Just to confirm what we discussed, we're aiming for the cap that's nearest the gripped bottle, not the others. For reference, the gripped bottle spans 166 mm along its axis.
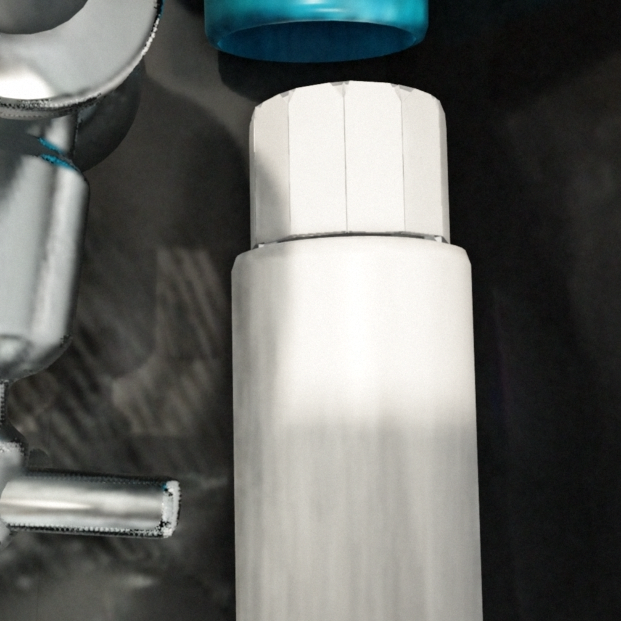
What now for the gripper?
Swing the gripped bottle's tail end 14.7° further from the camera, pivoting on its leading end. Move the gripped bottle 5 mm to the left and 7 mm further from the camera. Then slide it straight in.

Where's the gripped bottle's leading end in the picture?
(346,120)

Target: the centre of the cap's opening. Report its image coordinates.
(316,43)

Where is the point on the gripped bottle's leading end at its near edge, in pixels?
(348,80)

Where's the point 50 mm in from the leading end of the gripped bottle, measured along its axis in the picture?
(353,412)

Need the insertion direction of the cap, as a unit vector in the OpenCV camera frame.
[-0.02, -0.98, -0.20]

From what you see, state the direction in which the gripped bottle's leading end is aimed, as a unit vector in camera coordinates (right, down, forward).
[-0.02, -1.00, 0.05]

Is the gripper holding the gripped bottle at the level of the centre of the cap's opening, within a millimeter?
no

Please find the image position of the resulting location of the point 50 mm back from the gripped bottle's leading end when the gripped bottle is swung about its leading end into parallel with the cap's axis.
(349,397)

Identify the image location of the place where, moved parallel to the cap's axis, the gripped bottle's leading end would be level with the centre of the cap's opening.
(345,33)

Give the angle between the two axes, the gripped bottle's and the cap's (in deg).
14.7°
